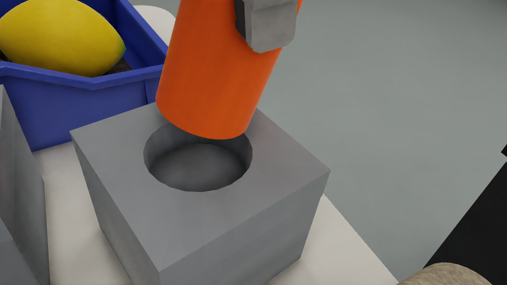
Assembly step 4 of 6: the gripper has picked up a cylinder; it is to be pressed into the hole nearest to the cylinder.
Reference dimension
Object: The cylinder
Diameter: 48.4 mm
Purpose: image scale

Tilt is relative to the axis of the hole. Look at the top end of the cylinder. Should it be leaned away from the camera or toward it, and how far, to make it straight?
Toward the camera, 5 degrees

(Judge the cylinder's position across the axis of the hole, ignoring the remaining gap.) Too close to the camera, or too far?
Too far.

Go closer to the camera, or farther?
Closer.

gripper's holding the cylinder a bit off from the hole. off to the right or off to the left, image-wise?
to the right

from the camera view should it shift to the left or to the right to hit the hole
to the left

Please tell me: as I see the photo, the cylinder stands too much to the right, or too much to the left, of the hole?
Too much to the right

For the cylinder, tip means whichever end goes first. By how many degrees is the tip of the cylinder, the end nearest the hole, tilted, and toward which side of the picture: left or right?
16° to the left

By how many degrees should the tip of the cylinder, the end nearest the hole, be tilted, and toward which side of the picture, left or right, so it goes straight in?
16° to the right
